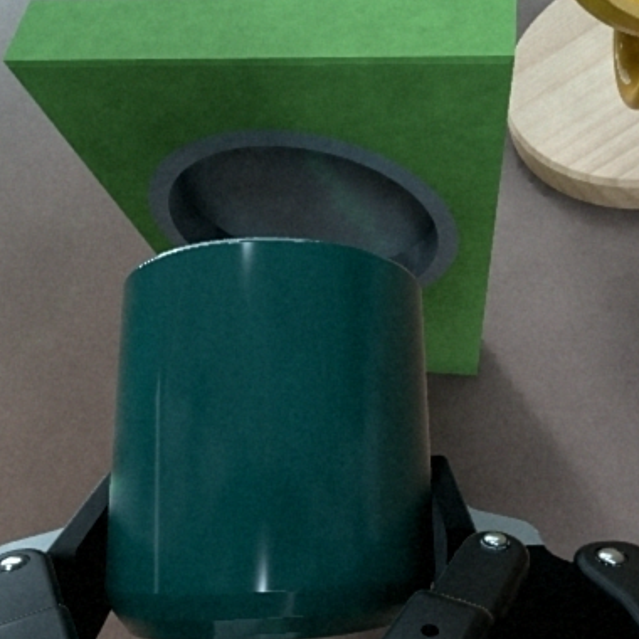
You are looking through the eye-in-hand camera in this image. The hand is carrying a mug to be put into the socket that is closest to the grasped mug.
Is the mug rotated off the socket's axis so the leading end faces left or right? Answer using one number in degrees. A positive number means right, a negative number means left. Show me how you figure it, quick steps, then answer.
Leading end at [276, 297]
50 mm back along its center line: [276, 504]
If it were straight, that would be at [238, 500]
The difference has a component of 38.5 px right
At about 4.51 px/mm, that's 38.5 / 4.51 = 8.5 mm
Its tail end leans asin(8.5 / 50) = 10° that way, so its leading end points left
Answer: -10

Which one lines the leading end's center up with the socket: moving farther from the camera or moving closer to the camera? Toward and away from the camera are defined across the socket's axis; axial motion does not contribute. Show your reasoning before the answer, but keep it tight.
Leading end at [276, 297], socket at [304, 235]
Gap along the axis ≈ 26.7 mm
Pushed straight in, it lands at [293, 209]
Its miss has a component of 24.0 px closer to the camera
Scale that way ≈ 1.94 px/mm
Offset = 24.0 / 1.94 = 12.4 mm
Answer: Farther

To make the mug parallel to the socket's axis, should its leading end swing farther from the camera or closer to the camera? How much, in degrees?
Farther, 5°
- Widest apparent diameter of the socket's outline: 274 px
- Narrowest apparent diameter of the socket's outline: 144 px
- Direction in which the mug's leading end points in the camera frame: [-0.04, -0.96, 0.29]
